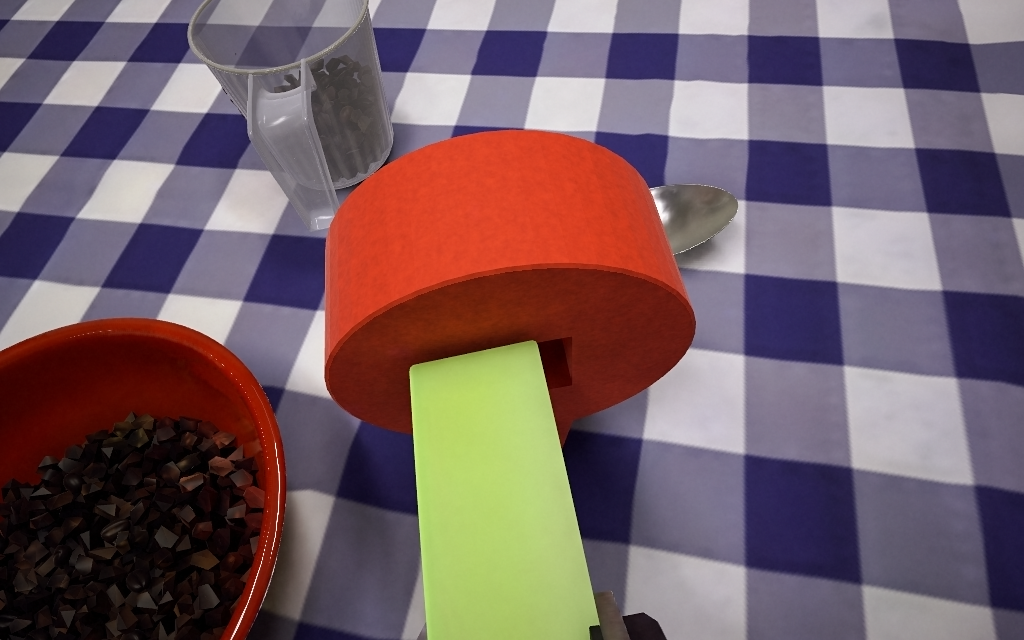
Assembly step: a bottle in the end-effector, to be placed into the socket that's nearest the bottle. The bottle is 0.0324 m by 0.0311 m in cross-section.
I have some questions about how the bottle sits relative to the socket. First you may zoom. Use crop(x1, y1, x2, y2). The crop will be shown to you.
crop(150, 190, 600, 640)
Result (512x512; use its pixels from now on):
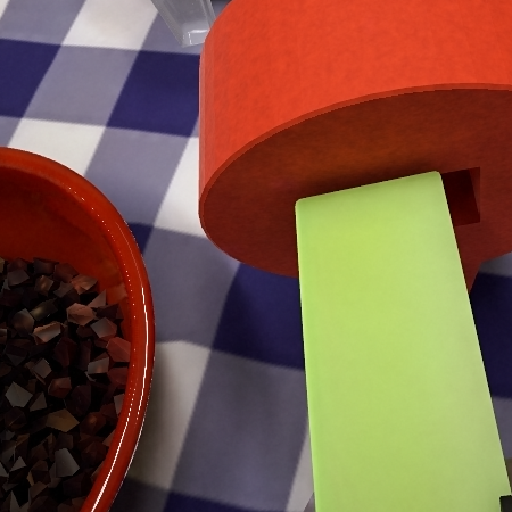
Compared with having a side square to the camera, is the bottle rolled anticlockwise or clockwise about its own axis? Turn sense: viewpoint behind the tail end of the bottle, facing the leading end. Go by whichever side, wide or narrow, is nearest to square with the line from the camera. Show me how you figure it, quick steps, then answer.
Across its leading end, its midline runs from (313, 226) to (442, 200)
Square to the camera, that would run from (312, 223) to (442, 203)
So it's rolled about 5° anticlockwise
=> Anticlockwise
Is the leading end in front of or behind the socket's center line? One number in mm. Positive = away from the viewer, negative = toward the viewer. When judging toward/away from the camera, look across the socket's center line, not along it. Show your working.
Leading end at (378, 213), socket at (414, 208)
Gap along the axis ≈ 3.1 mm
Pushed straight in, it lands at (376, 202)
Its miss has a component of 12.3 px toward the viewer
Scale that way ≈ 1.77 px/mm
Offset = 12.3 / 1.77 = 6.9 mm
=> -6.9
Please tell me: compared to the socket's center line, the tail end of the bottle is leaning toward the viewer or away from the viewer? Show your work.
Leading end at (378, 213)
50 mm back along its center line: (411, 436)
If it were straight, that would be at (409, 441)
The difference has a component of 3.2 px toward the viewer
At about 0.69 px/mm, that's 3.2 / 0.69 = 4.6 mm
Its tail end leans asin(4.6 / 50) = 5° that way, so its leading end points away from the viewer
=> Toward
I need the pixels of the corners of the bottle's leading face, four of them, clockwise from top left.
(297, 194), (436, 166), (447, 230), (327, 254)
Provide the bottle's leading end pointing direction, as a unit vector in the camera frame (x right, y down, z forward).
[-0.16, -0.80, 0.58]
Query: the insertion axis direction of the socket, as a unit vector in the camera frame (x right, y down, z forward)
[-0.15, -0.85, 0.50]
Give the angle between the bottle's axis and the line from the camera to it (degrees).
60
